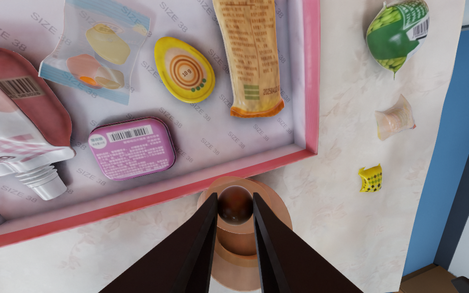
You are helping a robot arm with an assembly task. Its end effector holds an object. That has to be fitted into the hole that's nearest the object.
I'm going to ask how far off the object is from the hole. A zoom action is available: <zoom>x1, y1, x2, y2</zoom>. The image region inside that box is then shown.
<zoom>160, 130, 320, 290</zoom>
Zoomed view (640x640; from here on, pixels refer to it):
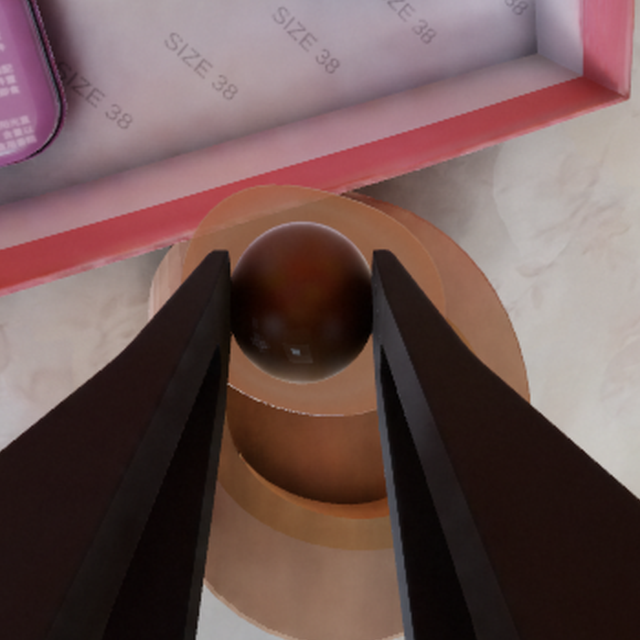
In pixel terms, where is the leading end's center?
(311, 290)
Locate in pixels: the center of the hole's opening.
(348, 393)
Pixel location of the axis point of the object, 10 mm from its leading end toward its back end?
(311, 294)
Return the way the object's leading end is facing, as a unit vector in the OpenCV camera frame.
[0.02, 0.29, 0.96]
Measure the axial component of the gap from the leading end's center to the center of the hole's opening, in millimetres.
21.0
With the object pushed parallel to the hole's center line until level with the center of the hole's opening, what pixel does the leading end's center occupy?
(292, 294)
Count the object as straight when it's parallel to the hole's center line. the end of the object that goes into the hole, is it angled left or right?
right
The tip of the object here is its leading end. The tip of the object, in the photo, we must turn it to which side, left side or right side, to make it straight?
left
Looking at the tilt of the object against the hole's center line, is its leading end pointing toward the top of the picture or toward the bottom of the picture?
Up
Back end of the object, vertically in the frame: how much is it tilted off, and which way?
6°, down
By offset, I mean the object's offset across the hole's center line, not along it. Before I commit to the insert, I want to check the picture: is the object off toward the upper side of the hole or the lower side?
It's off toward the upper side in the picture.
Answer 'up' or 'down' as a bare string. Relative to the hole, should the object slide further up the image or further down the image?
down
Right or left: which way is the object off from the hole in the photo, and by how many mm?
Left, 12.1 mm
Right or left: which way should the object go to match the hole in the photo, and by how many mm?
Right, 12.1 mm
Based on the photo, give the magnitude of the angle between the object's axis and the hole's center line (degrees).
13
